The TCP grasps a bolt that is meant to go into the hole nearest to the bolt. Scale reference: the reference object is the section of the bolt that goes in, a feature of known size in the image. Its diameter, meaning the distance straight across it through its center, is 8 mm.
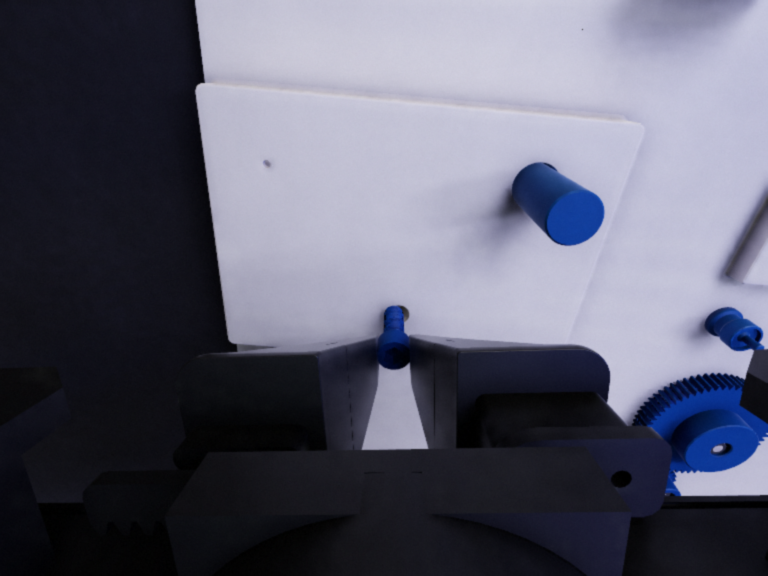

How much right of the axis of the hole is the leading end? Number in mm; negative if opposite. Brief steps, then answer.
Leading end at (393, 313), hole at (398, 314)
Gap along the axis ≈ 2.6 mm
Pushed straight in, it lands at (393, 310)
Its miss has a component of 4.7 px left
Scale that way ≈ 2.35 px/mm
Offset = 4.7 / 2.35 = 2.0 mm
=> -2.0
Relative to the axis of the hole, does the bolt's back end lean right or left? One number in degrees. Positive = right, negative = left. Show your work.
Leading end at (393, 313)
20 mm back along its center line: (393, 342)
If it were straight, that would be at (393, 342)
The difference has a component of 0.6 px right
At about 2.67 px/mm, that's 0.6 / 2.67 = 0.2 mm
Its back end leans asin(0.2 / 20) = 1° that way, so its leading end points left
=> 1
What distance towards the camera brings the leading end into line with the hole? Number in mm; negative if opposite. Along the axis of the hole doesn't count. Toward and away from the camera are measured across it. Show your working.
Leading end at (393, 313), hole at (398, 314)
Gap along the axis ≈ 2.6 mm
Pushed straight in, it lands at (393, 310)
Its miss has a component of 4.1 px closer to the camera
Scale that way ≈ 2.0 px/mm
Offset = 4.1 / 2.0 = 2.0 mm
=> -2.0
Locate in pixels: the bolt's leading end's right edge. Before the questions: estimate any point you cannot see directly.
(403, 313)
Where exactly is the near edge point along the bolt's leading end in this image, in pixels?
(393, 305)
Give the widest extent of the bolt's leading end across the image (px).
20 px
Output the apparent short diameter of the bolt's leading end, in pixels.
16 px
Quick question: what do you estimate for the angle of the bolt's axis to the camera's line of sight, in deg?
32 degrees
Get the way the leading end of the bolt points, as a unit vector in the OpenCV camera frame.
[0.02, -0.47, 0.88]
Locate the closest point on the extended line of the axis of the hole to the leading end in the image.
(398, 318)
